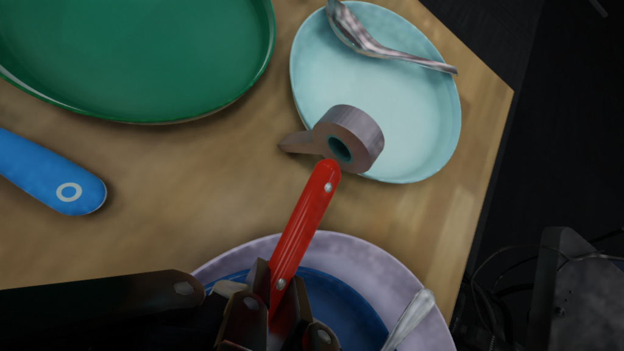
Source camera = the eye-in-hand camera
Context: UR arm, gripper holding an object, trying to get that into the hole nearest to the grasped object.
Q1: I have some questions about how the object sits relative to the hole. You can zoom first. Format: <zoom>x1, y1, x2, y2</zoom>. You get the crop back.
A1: <zoom>200, 80, 390, 270</zoom>
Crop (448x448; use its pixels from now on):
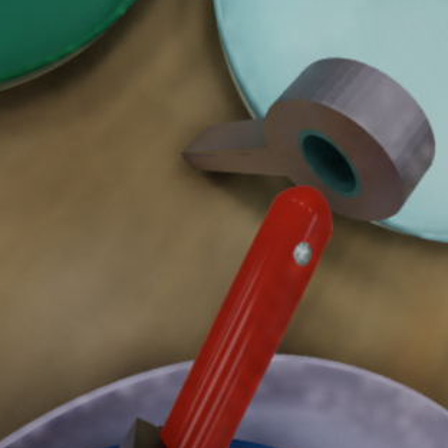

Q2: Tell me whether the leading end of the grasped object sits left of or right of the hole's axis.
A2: right

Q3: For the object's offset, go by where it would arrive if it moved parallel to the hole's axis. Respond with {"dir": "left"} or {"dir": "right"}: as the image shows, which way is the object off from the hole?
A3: {"dir": "right"}

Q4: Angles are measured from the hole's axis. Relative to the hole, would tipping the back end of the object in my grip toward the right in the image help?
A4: No

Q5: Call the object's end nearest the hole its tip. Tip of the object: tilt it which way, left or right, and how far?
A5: 11° to the right

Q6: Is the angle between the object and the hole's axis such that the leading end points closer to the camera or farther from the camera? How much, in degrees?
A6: 6 deg closer

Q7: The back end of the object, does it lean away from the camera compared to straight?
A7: Yes

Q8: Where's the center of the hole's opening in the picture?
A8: (329, 164)

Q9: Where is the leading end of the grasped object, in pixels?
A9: (316, 189)

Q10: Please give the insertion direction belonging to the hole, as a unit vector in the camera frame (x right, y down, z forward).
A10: [0.59, -0.72, 0.37]

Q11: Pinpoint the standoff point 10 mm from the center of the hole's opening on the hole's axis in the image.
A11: (306, 193)

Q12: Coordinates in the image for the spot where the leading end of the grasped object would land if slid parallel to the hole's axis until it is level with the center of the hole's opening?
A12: (334, 167)

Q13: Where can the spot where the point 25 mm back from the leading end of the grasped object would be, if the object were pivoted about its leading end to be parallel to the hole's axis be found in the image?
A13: (254, 269)

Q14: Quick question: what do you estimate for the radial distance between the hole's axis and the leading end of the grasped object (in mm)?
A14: 1.5
